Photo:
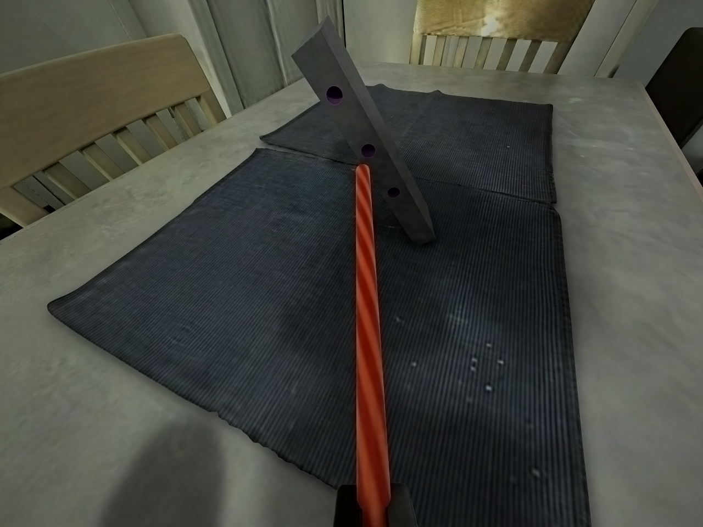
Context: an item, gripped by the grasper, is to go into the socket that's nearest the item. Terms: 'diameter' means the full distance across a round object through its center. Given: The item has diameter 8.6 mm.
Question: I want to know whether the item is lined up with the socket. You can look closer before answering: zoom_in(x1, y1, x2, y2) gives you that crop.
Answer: zoom_in(310, 110, 410, 210)
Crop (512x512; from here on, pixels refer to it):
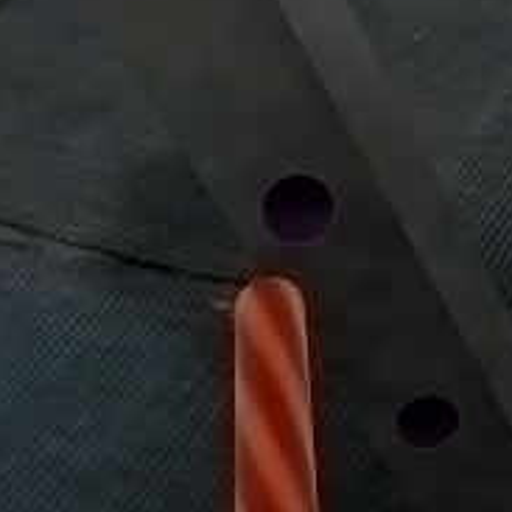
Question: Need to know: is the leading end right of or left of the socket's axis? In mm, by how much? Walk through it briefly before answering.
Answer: Leading end at [269, 307], socket at [298, 209]
Gap along the axis ≈ 39.0 mm
Pushed straight in, it lands at [270, 163]
Its miss has a component of 27.1 px left
Scale that way ≈ 6.83 px/mm
Offset = 27.1 / 6.83 = 4.0 mm
Final answer: left, 4.0 mm
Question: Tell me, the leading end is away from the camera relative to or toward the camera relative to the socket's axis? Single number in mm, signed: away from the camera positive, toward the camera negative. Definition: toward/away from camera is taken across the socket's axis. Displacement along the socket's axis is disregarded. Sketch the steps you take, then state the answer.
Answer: Leading end at [269, 307], socket at [298, 209]
Gap along the axis ≈ 39.0 mm
Pushed straight in, it lands at [270, 163]
Its miss has a component of 47.2 px toward the camera
Scale that way ≈ 6.74 px/mm
Offset = 47.2 / 6.74 = 7.0 mm
Final answer: -7.0
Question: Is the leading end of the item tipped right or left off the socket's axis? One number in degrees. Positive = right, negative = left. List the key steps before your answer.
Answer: Leading end at [269, 307]
30 mm back along its center line: [274, 450]
If it were straight, that would be at [269, 451]
The difference has a component of 5.5 px right
At about 9.0 px/mm, that's 5.5 / 9.0 = 0.6 mm
Its tail end leans asin(0.6 / 30) = 1° that way, so its leading end points left
Final answer: -1
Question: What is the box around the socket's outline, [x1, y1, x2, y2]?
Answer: [262, 174, 333, 243]
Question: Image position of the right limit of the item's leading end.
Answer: [304, 305]
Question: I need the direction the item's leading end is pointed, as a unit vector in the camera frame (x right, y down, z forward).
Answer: [0.01, -0.76, 0.64]
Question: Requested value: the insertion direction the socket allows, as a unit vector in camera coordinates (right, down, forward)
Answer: [0.03, -0.77, 0.64]
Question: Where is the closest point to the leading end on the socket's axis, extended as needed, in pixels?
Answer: [301, 355]
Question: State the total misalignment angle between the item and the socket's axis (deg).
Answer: 1°
